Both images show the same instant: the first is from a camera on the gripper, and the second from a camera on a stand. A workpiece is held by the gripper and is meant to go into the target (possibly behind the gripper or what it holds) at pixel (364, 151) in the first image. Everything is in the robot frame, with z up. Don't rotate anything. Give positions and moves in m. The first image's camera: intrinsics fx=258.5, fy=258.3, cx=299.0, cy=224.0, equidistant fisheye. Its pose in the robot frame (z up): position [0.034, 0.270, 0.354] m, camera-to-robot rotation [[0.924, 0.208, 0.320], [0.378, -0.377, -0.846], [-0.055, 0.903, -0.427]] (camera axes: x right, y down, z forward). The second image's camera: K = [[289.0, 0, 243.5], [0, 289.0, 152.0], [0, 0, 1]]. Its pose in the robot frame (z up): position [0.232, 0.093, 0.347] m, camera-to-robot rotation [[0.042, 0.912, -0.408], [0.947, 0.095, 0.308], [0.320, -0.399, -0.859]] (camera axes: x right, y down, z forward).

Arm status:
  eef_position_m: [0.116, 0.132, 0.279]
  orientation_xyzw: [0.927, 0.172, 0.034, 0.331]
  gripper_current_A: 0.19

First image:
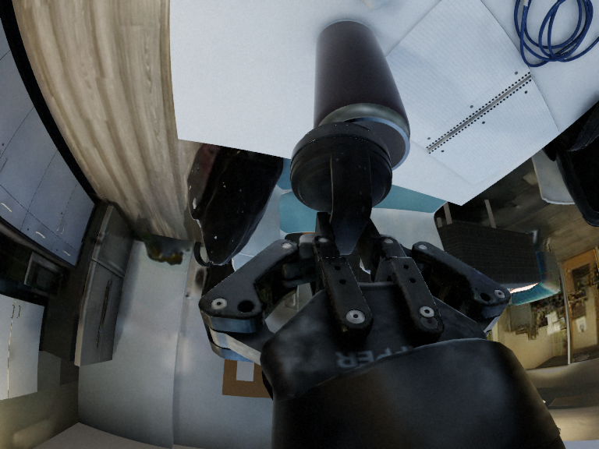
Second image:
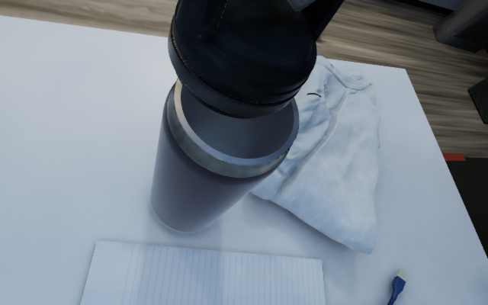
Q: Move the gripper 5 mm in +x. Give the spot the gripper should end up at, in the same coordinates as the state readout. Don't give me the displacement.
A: [0.121, 0.132, 0.279]
